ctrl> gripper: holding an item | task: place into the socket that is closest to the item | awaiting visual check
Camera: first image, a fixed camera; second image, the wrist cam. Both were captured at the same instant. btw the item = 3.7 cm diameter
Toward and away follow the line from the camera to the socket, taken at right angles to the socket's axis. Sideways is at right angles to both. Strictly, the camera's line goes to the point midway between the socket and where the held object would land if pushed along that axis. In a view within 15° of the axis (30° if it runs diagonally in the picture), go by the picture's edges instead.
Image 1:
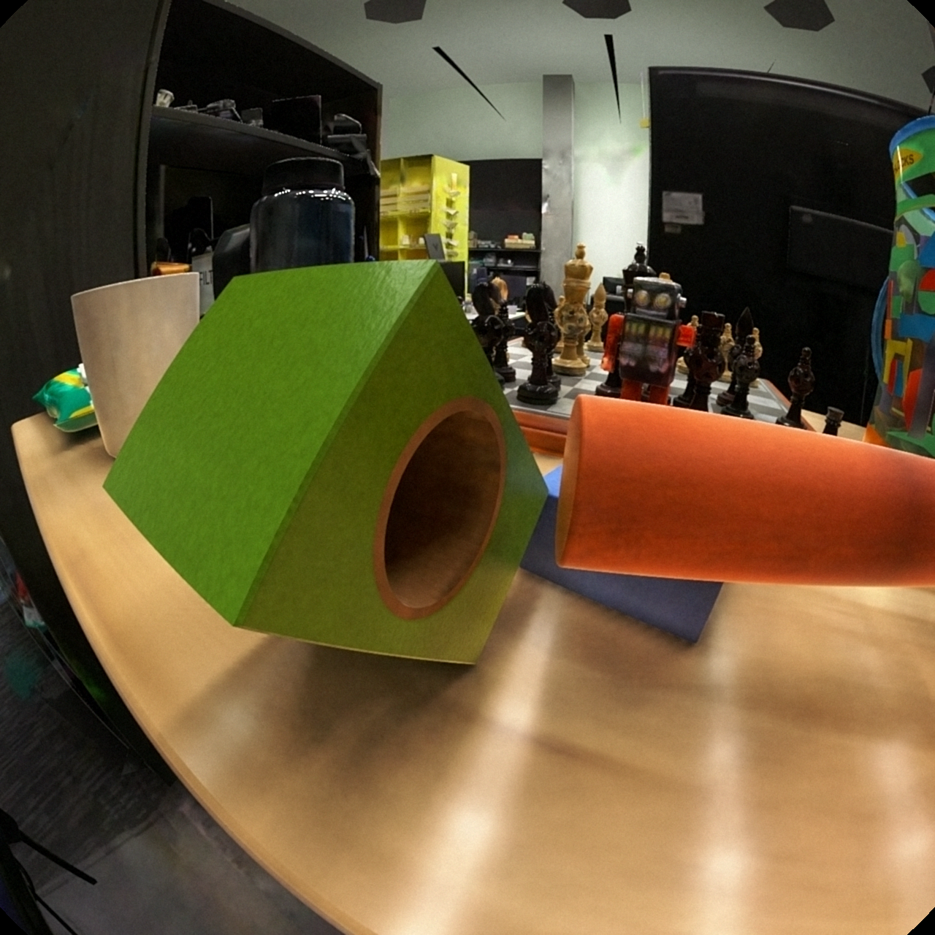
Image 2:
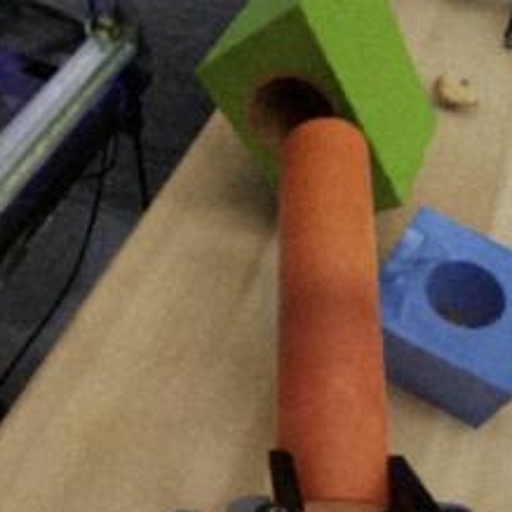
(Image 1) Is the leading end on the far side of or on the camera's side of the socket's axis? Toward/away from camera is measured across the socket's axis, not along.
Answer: far side

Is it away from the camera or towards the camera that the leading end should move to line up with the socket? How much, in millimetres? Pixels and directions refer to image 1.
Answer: towards, 15 mm

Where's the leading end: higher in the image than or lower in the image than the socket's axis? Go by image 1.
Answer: higher

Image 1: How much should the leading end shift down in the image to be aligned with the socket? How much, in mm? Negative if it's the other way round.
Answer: 13

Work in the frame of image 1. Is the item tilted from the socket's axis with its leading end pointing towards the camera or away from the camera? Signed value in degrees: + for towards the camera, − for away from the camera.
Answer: 20

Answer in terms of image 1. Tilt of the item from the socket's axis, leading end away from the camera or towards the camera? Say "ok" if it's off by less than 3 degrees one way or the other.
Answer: towards
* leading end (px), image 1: [566, 480]
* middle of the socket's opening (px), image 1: [452, 512]
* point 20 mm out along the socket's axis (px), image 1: [545, 544]
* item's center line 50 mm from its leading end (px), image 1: [770, 504]
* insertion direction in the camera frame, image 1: [-0.85, -0.24, 0.46]
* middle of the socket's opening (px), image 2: [294, 124]
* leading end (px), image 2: [323, 156]
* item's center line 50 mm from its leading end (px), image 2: [326, 253]
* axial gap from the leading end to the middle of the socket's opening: 16 mm
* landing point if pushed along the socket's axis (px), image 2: [337, 132]
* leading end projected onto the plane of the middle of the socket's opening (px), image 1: [498, 461]
